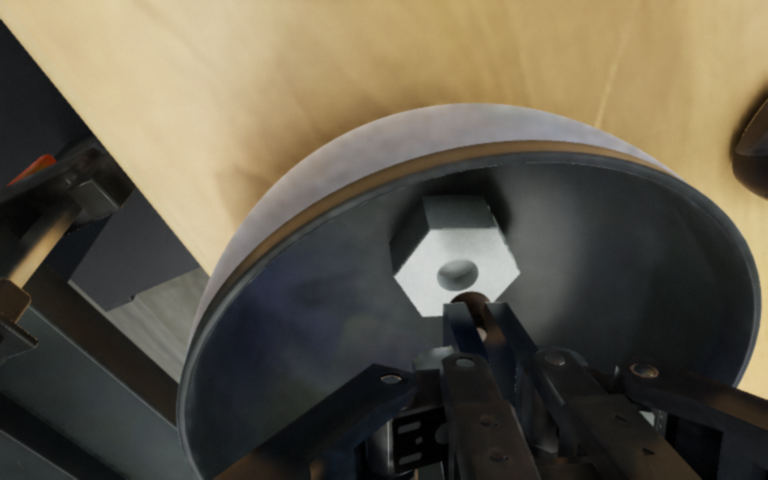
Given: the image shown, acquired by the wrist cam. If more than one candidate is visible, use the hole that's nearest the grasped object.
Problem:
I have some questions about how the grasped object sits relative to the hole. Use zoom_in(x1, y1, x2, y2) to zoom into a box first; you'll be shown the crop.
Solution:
zoom_in(410, 230, 530, 350)
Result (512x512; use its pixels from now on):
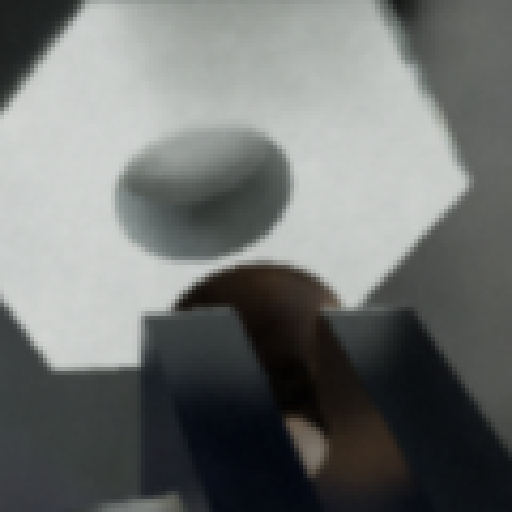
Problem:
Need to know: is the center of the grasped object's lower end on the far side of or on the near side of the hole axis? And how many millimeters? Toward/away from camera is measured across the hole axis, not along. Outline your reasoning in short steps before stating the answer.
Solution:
Leading end at (252, 336), hole at (203, 193)
Gap along the axis ≈ 22.5 mm
Pushed straight in, it lands at (201, 162)
Its miss has a component of 31.0 px to the near side
Scale that way ≈ 8.66 px/mm
Offset = 31.0 / 8.66 = 3.6 mm
=> near side, 3.6 mm
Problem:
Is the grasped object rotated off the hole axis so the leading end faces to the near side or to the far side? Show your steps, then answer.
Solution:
Leading end at (252, 336)
10 mm back along its center line: (274, 417)
If it were straight, that would be at (279, 426)
The difference has a component of 9.1 px to the near side
At about 9.23 px/mm, that's 9.1 / 9.23 = 1.0 mm
Its back end leans asin(1.0 / 10) = 6° that way, so its leading end points to the far side
=> far side
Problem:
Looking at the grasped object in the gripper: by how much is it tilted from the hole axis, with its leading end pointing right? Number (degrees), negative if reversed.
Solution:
1
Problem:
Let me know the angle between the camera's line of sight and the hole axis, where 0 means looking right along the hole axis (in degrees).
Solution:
41°
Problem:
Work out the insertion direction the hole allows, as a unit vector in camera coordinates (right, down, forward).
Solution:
[-0.07, -0.57, 0.82]
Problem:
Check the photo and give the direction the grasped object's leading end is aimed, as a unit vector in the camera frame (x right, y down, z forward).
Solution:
[-0.02, -0.50, 0.87]
